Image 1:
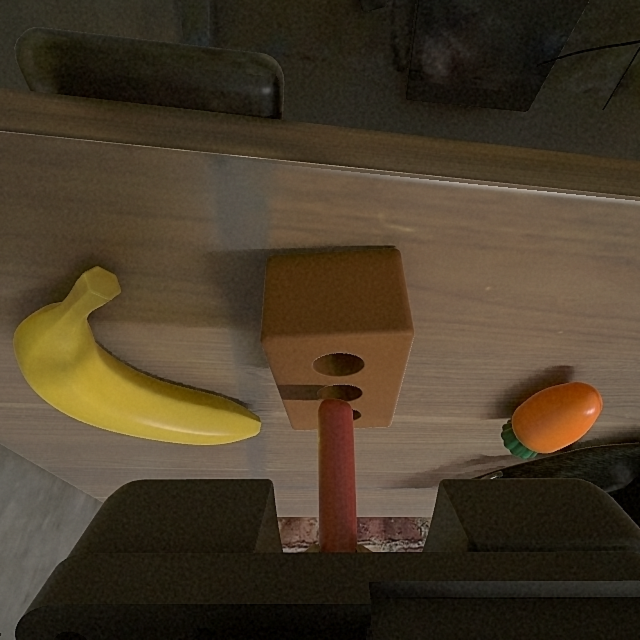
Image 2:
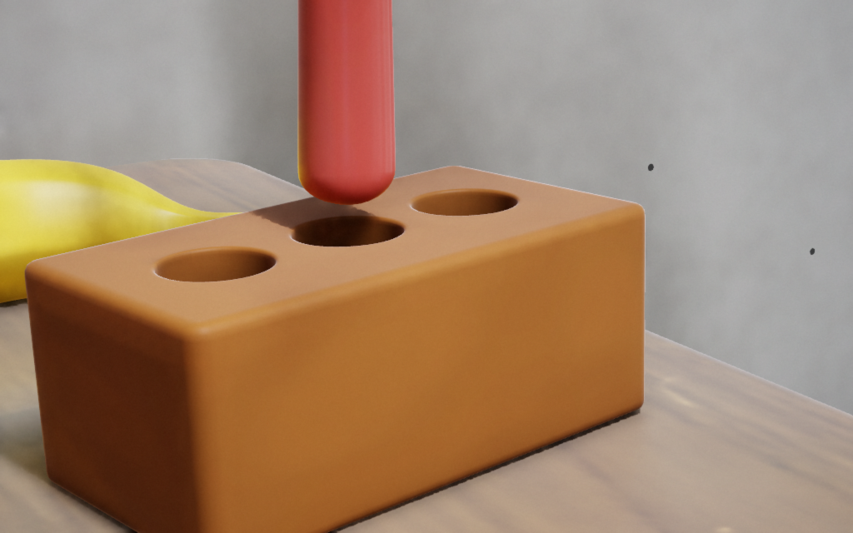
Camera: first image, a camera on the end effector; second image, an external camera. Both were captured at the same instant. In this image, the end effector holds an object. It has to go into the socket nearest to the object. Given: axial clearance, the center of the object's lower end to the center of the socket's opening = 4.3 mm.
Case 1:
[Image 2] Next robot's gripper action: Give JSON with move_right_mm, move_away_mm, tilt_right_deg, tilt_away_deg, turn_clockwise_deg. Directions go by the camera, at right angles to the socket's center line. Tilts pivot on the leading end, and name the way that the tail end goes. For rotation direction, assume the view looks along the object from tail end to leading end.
{"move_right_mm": -0.2, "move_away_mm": -3.1, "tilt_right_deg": 0, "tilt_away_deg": -6, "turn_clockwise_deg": 0}
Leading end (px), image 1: (334, 401)
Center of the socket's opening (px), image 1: (339, 393)
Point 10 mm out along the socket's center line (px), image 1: (340, 415)
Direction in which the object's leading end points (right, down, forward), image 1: [0.08, -0.79, 0.61]
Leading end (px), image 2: (347, 203)
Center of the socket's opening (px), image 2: (347, 231)
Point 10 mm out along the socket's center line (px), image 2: (344, 176)
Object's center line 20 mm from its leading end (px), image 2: (342, 90)
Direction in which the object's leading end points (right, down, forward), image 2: [0.03, 0.99, 0.16]
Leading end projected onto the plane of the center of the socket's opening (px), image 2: (348, 227)
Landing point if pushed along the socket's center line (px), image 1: (334, 392)

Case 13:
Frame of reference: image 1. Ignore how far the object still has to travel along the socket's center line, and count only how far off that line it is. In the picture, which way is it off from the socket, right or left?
left

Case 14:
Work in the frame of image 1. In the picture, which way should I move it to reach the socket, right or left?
right

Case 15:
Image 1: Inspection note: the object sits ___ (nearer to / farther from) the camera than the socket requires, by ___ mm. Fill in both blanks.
Nearer to, 2 mm

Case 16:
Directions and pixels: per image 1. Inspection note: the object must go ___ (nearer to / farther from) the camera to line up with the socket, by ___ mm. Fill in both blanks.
Farther from, 2 mm
